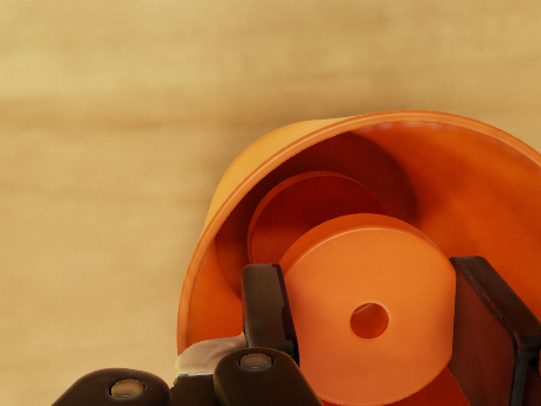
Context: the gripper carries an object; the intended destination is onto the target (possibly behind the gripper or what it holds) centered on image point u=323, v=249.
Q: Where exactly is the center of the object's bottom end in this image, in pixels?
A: [359, 302]
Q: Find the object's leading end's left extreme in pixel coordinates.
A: [266, 303]
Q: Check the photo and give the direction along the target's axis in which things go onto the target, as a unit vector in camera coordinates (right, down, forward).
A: [-0.07, -0.27, 0.96]
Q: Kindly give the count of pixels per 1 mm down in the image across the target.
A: 3.9
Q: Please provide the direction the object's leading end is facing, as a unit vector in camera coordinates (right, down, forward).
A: [-0.04, -0.32, 0.95]
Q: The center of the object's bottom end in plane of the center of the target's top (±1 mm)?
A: no
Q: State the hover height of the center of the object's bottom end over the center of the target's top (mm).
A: 47.4
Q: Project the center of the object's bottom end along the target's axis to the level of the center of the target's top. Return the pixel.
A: [317, 245]
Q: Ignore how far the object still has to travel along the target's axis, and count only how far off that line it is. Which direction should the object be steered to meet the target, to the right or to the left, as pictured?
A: It should be steered to the right.
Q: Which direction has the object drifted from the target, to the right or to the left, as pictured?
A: It has drifted to the left.
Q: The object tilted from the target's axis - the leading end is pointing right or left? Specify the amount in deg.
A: 2° right
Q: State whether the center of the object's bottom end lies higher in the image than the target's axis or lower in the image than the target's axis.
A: higher
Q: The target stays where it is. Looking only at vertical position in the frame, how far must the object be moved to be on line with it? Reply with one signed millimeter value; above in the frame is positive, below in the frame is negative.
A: -1.0 mm
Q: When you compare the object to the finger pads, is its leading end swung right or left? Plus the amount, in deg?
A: 0°
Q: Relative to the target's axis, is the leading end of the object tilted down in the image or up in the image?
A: up
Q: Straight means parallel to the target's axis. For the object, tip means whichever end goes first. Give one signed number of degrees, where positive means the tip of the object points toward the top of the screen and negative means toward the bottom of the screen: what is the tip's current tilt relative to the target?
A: 3
